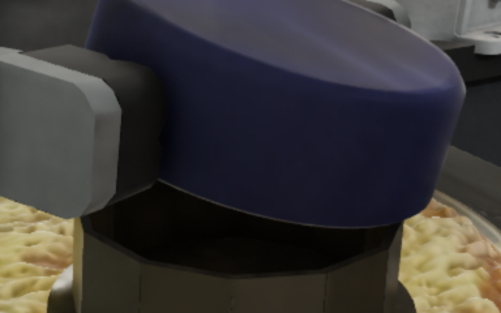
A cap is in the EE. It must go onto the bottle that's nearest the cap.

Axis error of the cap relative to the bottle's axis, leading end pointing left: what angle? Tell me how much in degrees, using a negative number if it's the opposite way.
13

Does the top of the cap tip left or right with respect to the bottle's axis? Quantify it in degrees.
right, 13 deg

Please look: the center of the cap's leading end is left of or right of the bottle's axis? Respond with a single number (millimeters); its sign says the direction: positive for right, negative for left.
1.4

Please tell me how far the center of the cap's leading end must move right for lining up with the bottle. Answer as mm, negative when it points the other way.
-1.4

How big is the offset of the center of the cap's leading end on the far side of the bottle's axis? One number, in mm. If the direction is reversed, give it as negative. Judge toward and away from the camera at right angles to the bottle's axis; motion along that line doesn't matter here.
1.8

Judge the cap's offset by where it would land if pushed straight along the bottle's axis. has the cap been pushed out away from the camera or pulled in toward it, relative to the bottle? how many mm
pushed out away from the camera, 1.8 mm

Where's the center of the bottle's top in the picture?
(241, 205)

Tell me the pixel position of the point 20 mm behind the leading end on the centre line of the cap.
(291, 21)

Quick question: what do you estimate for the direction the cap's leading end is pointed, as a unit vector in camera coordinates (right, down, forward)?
[-0.29, 0.92, 0.25]

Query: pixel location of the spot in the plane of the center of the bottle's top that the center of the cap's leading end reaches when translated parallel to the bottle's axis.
(250, 201)

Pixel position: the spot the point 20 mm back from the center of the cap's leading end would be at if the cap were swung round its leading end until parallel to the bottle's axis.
(261, 15)
